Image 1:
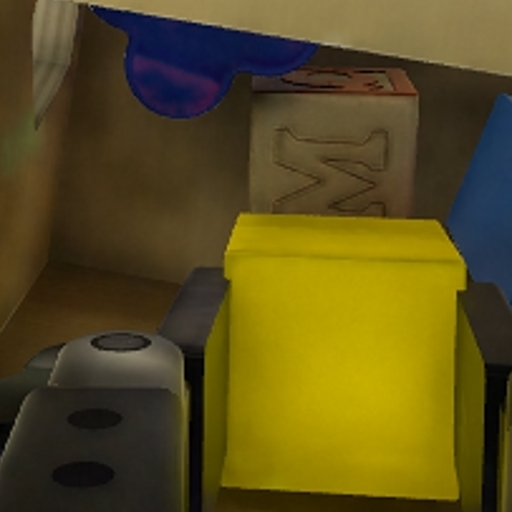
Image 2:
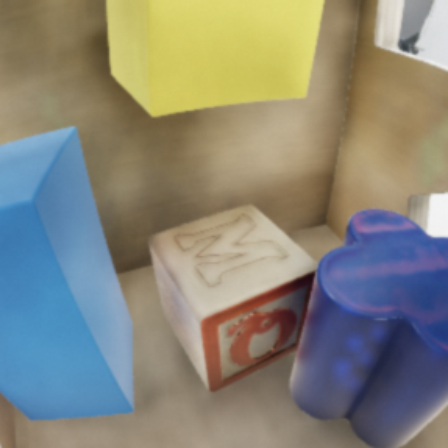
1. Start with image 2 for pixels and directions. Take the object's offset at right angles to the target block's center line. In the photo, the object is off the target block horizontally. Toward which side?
The left side
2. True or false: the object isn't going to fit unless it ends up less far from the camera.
True
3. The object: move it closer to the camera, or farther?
Closer
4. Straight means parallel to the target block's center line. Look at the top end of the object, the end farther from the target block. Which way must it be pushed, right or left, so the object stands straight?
Left
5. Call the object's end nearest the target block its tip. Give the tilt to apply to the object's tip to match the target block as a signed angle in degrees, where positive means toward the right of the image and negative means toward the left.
+4°
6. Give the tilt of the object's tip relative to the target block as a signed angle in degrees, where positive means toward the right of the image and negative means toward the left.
-4°
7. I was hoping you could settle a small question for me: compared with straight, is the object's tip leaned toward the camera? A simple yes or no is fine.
No
